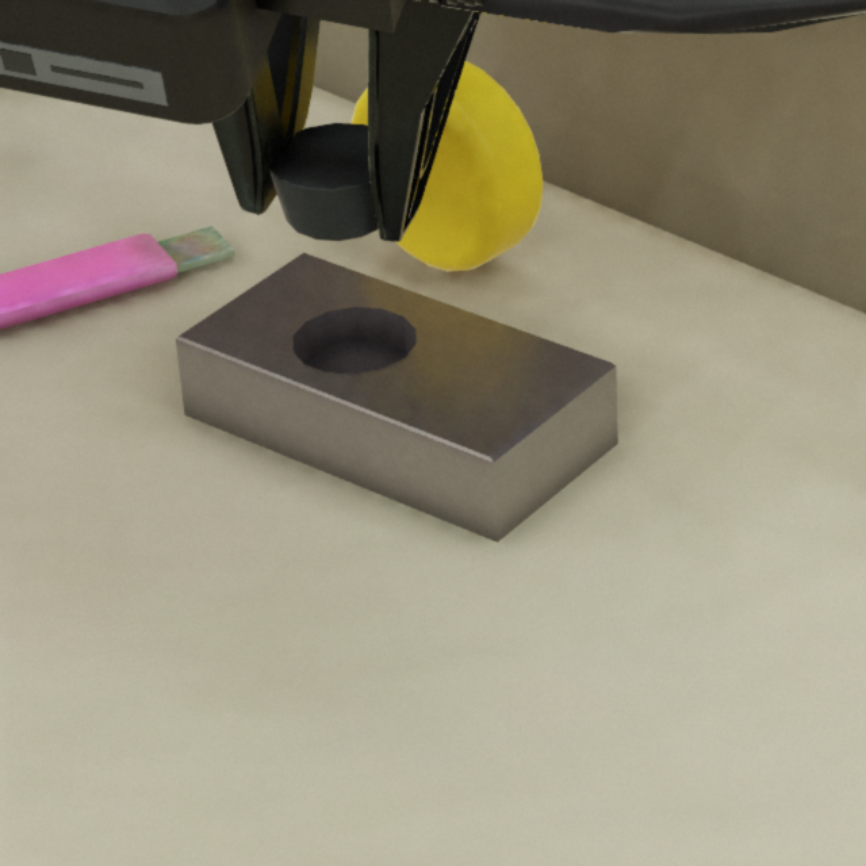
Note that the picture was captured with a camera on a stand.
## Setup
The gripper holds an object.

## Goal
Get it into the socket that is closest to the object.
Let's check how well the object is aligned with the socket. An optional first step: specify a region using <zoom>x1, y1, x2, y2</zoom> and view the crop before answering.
<zoom>170, 40, 560, 430</zoom>
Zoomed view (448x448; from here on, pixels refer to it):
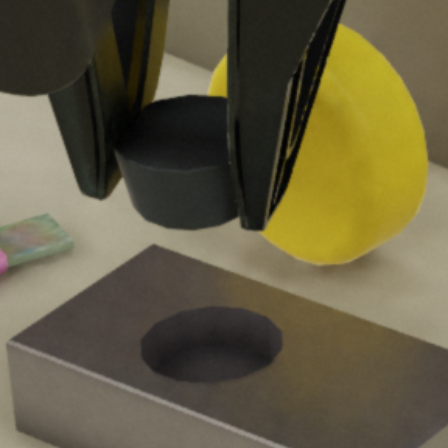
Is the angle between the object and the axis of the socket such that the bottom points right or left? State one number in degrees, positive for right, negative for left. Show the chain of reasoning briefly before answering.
Bottom at [195, 201]
10 mm back along its center line: [189, 143]
If it were straight, that would be at [190, 142]
The difference has a component of 0.7 px left
At about 6.8 px/mm, that's 0.7 / 6.8 = 0.1 mm
Its top leans asin(0.1 / 10) = 1° that way, so its bottom points right
Answer: 1
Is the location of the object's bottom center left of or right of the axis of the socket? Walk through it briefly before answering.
Bottom at [195, 201], socket at [211, 344]
Gap along the axis ≈ 22.2 mm
Pushed straight in, it lands at [205, 328]
Its miss has a component of 4.6 px left
Scale that way ≈ 6.59 px/mm
Offset = 4.6 / 6.59 = 0.7 mm
Answer: Left
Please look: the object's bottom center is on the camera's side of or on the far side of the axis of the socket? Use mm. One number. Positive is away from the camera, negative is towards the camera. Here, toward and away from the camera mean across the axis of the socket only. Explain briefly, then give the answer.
Bottom at [195, 201], socket at [211, 344]
Gap along the axis ≈ 22.2 mm
Pushed straight in, it lands at [205, 328]
Its miss has a component of 16.3 px away from the camera
Scale that way ≈ 3.46 px/mm
Offset = 16.3 / 3.46 = 4.7 mm
Answer: 4.7
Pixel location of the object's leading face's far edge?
[192, 169]
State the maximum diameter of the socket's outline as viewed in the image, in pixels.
143
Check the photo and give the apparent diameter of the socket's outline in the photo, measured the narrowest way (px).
75
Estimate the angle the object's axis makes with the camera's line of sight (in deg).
59
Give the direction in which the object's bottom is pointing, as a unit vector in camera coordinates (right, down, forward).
[0.06, 0.82, 0.57]
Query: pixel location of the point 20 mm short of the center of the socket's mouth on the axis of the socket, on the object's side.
[202, 229]
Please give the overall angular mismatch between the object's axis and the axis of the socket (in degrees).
1
